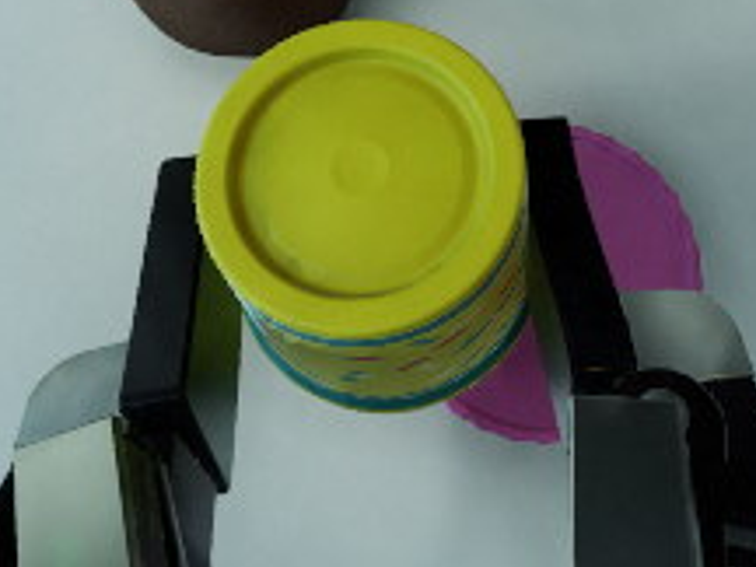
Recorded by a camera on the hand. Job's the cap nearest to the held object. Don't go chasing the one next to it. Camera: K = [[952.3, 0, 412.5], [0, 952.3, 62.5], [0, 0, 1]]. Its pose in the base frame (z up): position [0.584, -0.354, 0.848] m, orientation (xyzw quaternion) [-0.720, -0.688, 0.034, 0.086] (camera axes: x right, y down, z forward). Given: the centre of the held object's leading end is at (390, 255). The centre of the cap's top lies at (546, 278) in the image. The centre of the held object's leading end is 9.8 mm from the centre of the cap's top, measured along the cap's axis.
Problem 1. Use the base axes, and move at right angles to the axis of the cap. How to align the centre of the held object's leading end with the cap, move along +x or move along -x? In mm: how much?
5.4 mm +x
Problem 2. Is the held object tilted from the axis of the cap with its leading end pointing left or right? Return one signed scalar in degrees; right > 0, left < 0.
+7
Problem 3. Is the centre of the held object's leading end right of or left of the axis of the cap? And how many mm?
26.8 mm left
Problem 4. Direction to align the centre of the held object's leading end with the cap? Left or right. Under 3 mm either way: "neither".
Right
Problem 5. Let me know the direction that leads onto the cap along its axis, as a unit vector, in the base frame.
[0.00, 0.00, -1.00]
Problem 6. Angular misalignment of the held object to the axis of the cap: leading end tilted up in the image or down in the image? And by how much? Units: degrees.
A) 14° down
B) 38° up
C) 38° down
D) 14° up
A
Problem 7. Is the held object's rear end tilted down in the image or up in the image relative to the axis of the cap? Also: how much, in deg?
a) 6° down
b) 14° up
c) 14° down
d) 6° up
b
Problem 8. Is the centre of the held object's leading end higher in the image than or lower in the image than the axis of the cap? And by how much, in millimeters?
4.0 mm higher
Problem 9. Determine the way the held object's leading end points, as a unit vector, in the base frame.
[0.24, 0.11, -0.96]
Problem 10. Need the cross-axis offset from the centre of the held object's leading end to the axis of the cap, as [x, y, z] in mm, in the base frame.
[5.4, 26.6, 0.0]
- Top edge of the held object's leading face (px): (393, 114)
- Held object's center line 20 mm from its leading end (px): (379, 224)
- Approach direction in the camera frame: [-0.07, 0.17, 0.98]
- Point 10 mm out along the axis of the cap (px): (560, 281)
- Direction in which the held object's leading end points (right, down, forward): [0.05, 0.40, 0.91]
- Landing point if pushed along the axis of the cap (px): (387, 254)
